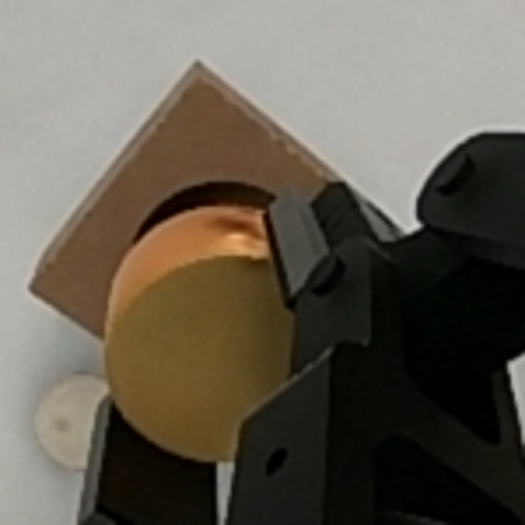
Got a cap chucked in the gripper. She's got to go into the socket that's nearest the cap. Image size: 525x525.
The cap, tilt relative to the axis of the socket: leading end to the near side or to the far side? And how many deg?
0°
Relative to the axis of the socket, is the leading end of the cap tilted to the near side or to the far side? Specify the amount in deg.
0°
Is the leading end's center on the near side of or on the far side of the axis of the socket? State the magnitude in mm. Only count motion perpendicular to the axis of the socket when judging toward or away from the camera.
Near side, 7.3 mm
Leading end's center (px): [224, 313]
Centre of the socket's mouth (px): [222, 270]
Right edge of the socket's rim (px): [315, 259]
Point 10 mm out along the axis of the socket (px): [224, 290]
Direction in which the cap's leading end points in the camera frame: [-0.09, -0.44, 0.89]
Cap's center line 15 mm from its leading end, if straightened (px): [228, 355]
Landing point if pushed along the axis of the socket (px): [215, 240]
